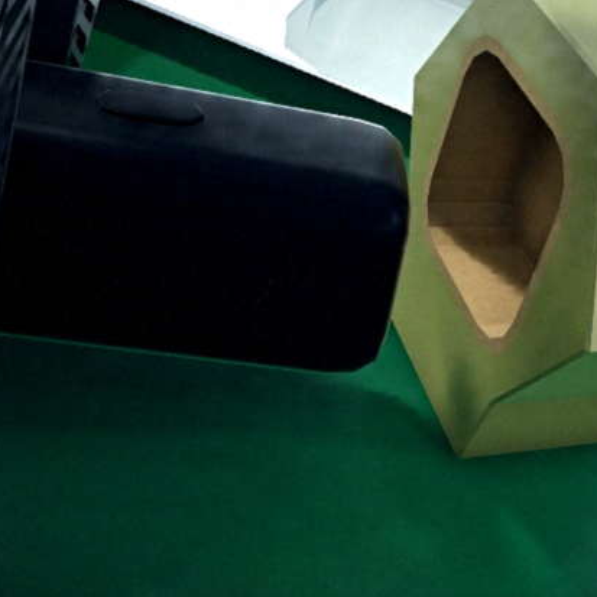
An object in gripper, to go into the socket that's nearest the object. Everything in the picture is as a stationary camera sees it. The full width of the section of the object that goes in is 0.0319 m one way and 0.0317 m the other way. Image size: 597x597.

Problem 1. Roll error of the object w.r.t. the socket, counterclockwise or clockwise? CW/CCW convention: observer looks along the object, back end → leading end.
counterclockwise
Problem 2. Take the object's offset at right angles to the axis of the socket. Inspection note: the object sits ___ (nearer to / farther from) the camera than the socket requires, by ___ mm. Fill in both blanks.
Farther from, 4.4 mm
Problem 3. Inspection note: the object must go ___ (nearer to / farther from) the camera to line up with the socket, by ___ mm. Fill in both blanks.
Nearer to, 4.4 mm
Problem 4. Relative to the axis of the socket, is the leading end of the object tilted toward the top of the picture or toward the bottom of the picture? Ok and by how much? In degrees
9° down
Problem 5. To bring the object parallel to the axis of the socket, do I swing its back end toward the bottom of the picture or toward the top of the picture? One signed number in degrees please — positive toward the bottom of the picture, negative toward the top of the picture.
9
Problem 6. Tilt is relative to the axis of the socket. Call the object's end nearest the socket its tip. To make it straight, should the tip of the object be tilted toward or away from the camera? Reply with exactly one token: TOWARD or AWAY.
AWAY
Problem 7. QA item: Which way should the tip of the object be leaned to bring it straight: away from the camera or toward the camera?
The tip should be leaned 16° away from the camera.
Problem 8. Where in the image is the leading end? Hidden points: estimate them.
(394, 252)
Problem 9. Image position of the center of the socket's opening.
(487, 194)
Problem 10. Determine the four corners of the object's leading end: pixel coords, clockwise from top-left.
(407, 129), (420, 211), (380, 383), (373, 284)
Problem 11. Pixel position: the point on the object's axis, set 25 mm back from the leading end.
(222, 226)
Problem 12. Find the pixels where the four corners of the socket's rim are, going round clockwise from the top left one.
(478, 30), (577, 165), (497, 361), (419, 217)
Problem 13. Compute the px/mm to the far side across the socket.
3.1
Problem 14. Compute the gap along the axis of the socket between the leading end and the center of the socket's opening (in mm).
13.5
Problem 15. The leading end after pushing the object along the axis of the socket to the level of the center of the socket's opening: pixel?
(474, 251)
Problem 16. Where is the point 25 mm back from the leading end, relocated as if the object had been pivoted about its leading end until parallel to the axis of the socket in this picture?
(227, 253)
